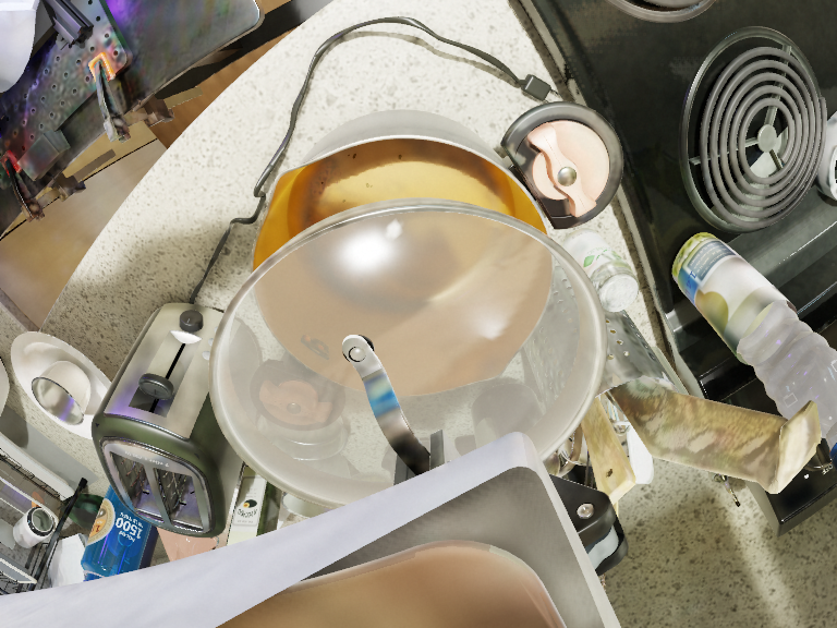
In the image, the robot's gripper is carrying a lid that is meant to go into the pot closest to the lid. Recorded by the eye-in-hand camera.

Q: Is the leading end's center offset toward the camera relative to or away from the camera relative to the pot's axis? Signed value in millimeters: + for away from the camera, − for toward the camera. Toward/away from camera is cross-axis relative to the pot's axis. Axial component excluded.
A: 12.3
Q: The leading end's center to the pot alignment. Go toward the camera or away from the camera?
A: toward
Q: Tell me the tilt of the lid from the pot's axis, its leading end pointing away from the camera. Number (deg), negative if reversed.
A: 3
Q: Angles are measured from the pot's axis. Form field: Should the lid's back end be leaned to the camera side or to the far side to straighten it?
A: The back end should be leaned 3° to the far side.
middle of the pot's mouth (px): [404, 290]
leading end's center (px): [411, 375]
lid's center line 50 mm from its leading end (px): [425, 439]
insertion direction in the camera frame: [-0.05, -0.58, 0.81]
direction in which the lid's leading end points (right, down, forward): [-0.15, -0.54, 0.83]
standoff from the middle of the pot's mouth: 75.4 mm
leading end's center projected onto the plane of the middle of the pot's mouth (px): [407, 304]
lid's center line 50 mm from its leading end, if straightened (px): [415, 442]
